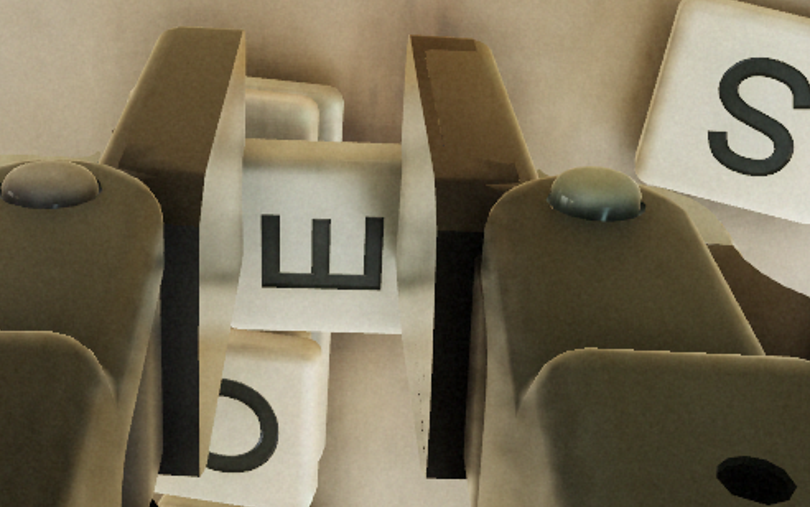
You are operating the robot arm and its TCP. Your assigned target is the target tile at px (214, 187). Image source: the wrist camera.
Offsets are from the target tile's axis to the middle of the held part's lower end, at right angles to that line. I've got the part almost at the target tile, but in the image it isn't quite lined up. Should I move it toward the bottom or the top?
top

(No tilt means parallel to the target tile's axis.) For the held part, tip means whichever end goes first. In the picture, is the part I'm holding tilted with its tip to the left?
Yes

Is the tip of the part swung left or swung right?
It's swung left.

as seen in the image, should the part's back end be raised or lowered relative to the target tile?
it should be raised.

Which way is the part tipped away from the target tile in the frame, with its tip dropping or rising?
rising

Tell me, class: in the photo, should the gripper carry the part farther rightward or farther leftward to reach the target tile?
It should carry it farther leftward.

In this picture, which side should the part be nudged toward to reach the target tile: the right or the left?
It should be nudged toward the left.
